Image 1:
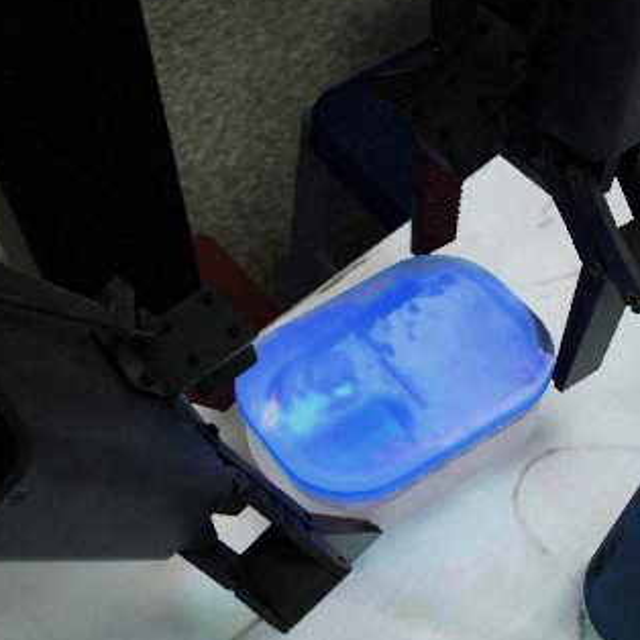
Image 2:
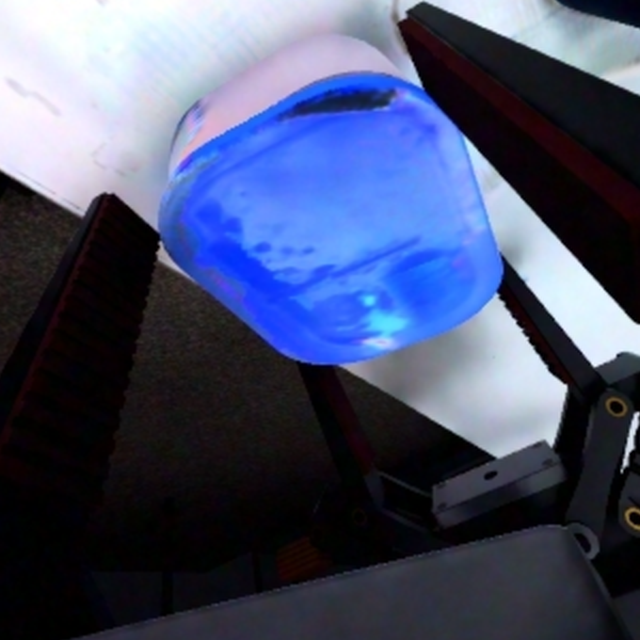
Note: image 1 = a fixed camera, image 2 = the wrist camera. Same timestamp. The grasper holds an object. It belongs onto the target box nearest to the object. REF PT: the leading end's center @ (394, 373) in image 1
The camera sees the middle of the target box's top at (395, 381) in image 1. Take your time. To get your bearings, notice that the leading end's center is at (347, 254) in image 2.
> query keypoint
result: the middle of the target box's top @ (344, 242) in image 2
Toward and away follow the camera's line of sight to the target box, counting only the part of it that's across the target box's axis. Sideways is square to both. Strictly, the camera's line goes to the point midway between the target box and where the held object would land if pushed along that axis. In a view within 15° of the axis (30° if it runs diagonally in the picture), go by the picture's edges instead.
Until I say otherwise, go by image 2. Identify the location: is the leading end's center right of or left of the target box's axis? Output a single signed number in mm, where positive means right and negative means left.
-0.8
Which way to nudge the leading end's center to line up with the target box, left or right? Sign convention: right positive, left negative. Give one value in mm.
0.8
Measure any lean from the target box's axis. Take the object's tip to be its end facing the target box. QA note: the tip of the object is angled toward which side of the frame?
Right
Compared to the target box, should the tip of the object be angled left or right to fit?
Left.
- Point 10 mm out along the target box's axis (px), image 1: (396, 369)
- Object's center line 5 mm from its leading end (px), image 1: (394, 366)
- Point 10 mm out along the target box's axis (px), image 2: (353, 262)
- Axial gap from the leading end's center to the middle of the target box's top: 5.6 mm
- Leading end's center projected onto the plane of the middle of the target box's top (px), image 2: (342, 243)
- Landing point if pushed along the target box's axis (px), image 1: (394, 379)
